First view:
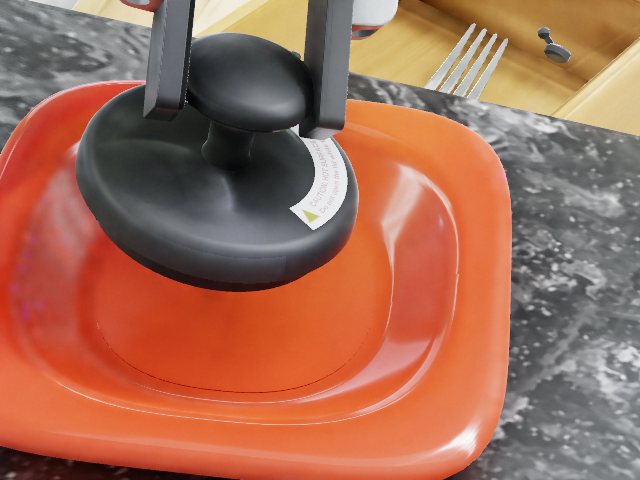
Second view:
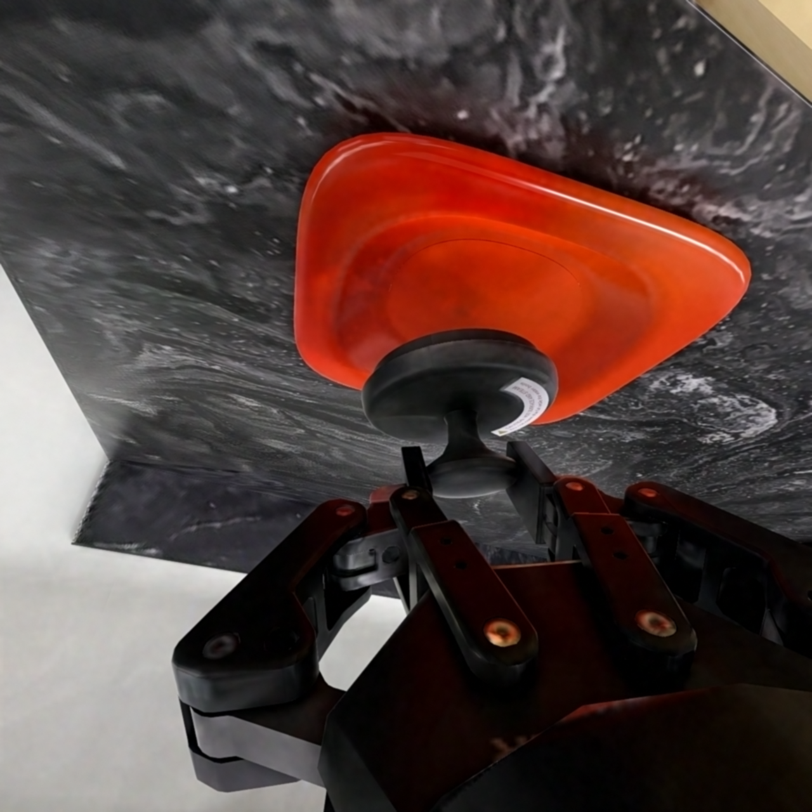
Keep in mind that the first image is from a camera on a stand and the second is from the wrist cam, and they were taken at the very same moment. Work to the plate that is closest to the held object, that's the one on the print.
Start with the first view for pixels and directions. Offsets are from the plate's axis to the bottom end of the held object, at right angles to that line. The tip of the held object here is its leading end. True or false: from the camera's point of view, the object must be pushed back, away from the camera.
True
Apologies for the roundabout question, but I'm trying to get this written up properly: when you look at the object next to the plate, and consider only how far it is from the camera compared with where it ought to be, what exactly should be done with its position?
Move it farther from the camera
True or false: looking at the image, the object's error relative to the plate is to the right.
False
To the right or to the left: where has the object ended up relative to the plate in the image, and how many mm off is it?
To the left, 6.7 mm
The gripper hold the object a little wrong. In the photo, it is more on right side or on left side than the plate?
Left side
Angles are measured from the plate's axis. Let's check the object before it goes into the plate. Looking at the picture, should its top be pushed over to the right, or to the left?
Left
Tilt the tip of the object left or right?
Right
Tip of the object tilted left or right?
Left
